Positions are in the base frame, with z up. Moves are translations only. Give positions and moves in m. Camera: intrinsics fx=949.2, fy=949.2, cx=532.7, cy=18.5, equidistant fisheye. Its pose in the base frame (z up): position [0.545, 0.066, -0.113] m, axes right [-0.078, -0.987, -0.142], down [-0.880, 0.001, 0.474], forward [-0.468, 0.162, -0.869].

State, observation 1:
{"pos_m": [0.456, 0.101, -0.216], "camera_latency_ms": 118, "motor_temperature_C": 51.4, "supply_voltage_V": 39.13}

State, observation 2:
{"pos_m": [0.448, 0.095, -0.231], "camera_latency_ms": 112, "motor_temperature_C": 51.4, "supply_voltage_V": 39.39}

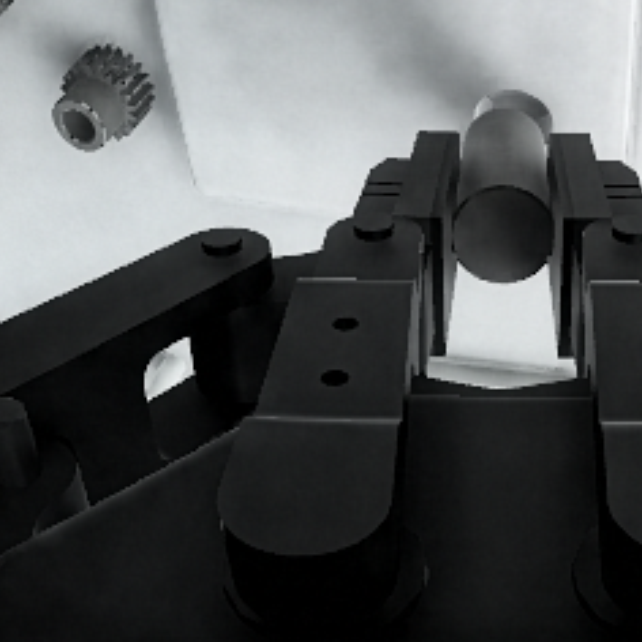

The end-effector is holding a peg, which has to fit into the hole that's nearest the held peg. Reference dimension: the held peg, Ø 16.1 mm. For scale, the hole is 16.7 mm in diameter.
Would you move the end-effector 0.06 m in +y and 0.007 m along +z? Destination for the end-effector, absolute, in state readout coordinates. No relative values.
[0.448, 0.155, -0.224]

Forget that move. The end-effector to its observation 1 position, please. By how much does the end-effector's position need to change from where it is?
[0.008, 0.006, 0.015]

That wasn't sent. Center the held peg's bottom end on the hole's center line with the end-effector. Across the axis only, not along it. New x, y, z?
[0.445, 0.095, -0.231]
